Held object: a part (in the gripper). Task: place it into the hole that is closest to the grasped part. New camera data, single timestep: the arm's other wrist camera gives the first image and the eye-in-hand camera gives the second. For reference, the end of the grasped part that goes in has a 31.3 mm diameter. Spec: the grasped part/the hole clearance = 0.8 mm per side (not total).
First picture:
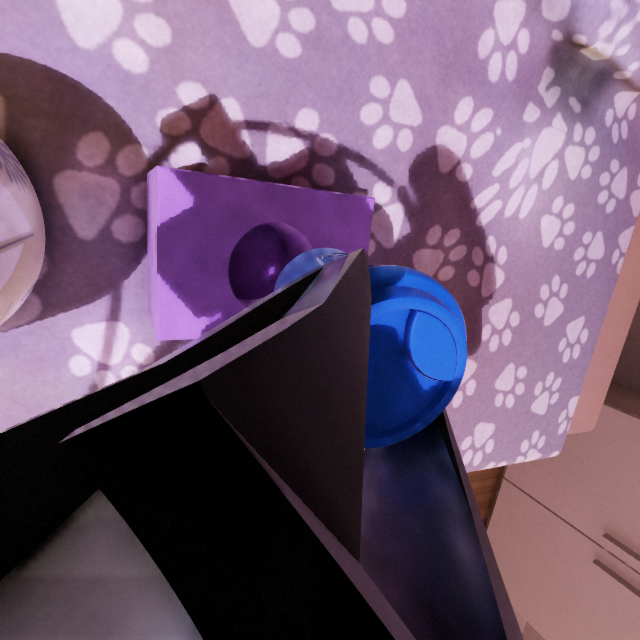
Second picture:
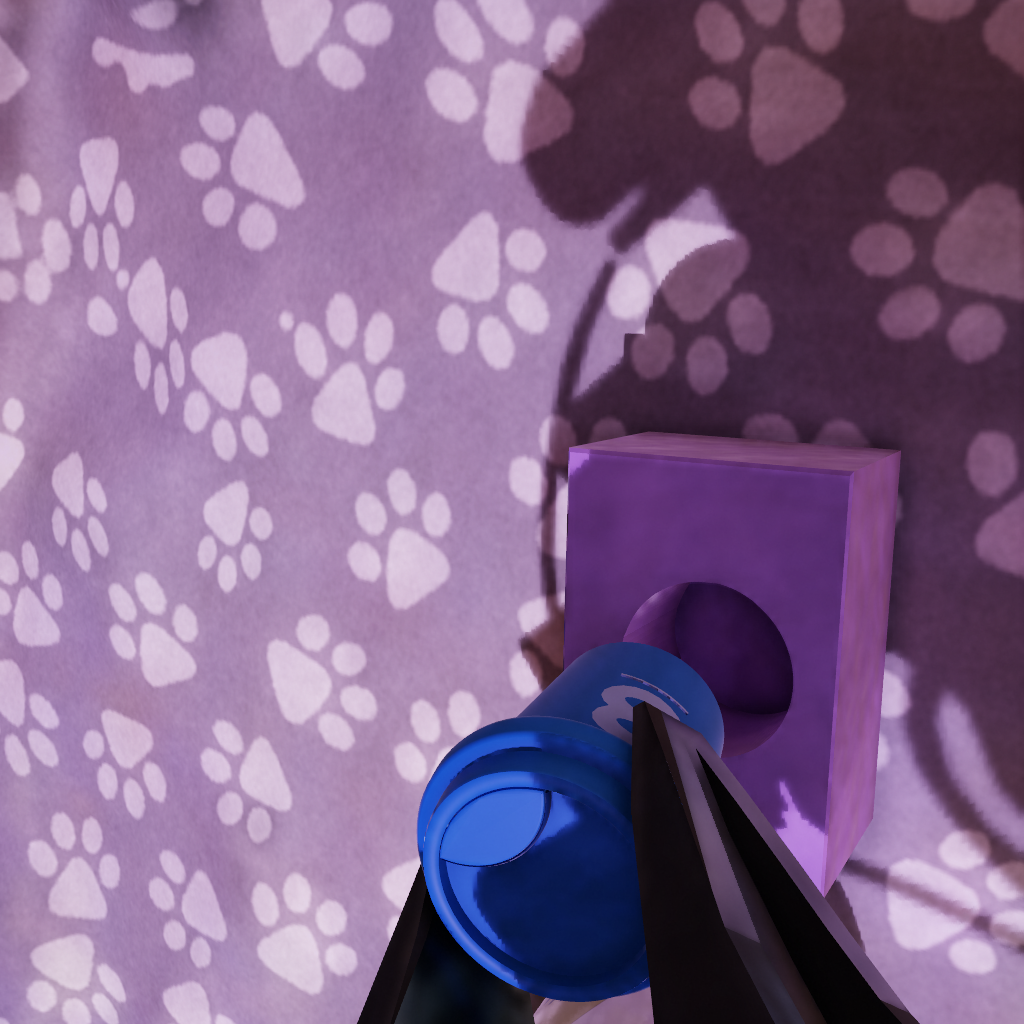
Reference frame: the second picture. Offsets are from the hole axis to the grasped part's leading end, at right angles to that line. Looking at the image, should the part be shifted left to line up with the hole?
Yes

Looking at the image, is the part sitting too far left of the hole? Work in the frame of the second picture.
No

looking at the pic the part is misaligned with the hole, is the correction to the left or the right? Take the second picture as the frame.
to the left

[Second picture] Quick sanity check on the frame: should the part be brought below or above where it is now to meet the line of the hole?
Below

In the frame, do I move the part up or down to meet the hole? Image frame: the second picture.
down

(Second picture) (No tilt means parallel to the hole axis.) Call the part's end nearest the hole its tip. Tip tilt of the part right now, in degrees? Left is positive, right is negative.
+8.7°

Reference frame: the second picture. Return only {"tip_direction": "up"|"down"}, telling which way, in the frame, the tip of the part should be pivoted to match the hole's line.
{"tip_direction": "down"}

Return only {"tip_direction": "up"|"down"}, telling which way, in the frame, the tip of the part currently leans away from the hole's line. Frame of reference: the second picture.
{"tip_direction": "up"}

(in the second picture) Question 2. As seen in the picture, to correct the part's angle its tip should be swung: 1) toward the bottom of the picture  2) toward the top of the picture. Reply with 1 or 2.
1
